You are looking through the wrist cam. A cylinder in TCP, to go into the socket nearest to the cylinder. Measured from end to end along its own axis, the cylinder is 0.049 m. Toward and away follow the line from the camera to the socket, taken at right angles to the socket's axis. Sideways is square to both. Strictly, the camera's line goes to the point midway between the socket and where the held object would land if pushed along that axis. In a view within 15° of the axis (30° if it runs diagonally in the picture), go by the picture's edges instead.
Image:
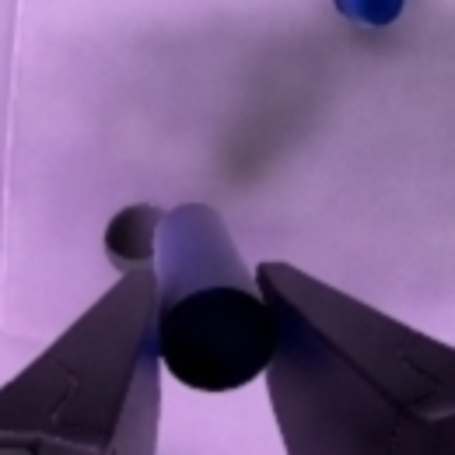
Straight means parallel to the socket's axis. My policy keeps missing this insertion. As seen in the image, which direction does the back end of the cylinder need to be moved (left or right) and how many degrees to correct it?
Right, 6.2 degrees
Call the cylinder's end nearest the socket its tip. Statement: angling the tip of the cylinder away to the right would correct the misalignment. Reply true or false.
false
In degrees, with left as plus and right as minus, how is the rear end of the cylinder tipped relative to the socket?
+6.2°
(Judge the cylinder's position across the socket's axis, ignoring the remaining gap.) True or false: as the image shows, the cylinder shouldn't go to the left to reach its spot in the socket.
False
